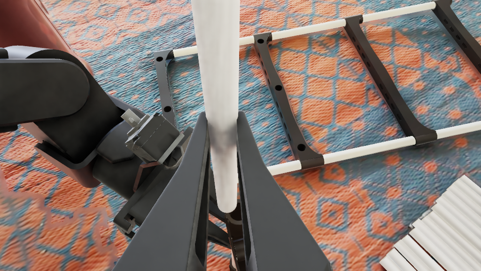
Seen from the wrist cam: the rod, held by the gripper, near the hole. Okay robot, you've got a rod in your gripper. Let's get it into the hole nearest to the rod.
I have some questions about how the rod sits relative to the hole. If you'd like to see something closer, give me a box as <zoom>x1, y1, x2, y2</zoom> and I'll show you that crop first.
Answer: <zoom>190, 140, 290, 240</zoom>
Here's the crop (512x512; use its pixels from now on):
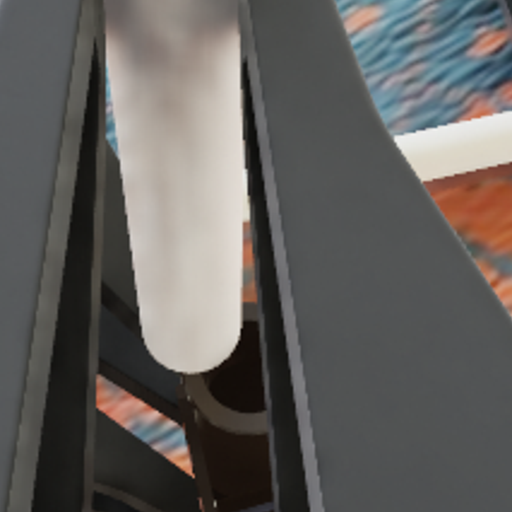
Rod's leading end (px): (191, 324)
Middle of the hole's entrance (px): (249, 366)
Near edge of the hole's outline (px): (251, 413)
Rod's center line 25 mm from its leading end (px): (187, 253)
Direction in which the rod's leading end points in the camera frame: [-0.01, 0.52, 0.85]
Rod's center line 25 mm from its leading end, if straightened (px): (186, 251)
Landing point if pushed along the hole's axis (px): (193, 358)
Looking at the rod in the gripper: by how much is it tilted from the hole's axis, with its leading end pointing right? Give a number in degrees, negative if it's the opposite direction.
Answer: 0
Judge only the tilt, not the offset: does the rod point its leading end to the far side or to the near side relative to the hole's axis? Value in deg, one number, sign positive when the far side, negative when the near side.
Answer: 1
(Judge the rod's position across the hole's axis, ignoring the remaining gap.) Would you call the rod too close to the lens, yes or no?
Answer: No
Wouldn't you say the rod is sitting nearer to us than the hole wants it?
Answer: No
